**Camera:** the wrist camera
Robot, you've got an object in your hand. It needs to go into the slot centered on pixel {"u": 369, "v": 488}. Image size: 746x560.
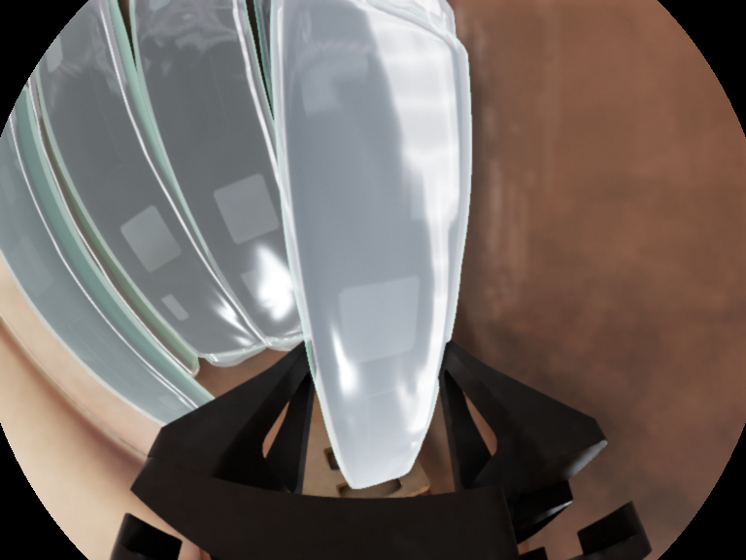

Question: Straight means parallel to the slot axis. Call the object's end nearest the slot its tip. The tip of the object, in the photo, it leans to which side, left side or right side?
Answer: left
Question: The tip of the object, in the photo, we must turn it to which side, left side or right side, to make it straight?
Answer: right
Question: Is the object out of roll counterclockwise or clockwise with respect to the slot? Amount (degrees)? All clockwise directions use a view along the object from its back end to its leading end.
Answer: 1° clockwise
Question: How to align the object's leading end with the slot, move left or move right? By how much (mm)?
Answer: 8.5 mm left
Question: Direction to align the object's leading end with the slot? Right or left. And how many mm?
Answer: 8.5 mm left
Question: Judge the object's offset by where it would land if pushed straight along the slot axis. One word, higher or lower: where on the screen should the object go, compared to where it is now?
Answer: lower
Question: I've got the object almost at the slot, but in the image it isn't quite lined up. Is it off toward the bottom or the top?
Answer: top
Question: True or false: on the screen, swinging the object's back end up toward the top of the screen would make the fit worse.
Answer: True
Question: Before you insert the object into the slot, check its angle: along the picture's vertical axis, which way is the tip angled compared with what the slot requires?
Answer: Down
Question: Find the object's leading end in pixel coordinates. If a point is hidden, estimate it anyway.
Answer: (377, 471)
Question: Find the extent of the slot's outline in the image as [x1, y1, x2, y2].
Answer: [335, 465, 401, 507]
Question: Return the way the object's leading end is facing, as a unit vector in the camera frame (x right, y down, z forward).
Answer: [0.02, 0.87, 0.49]
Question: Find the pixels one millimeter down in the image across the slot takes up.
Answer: 1.1
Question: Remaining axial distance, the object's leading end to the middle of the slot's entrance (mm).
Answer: Unclear when looking along the axis: probably 0 to 21 mm. A side view would help.
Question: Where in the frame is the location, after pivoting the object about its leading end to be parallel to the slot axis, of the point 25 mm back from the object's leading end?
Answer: (375, 464)
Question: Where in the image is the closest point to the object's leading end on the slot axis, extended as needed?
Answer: (367, 485)
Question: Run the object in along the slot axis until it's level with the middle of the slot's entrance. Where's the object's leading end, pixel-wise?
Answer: (379, 475)
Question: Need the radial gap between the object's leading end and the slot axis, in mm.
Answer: 14.4
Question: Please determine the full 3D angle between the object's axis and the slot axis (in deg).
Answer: 9
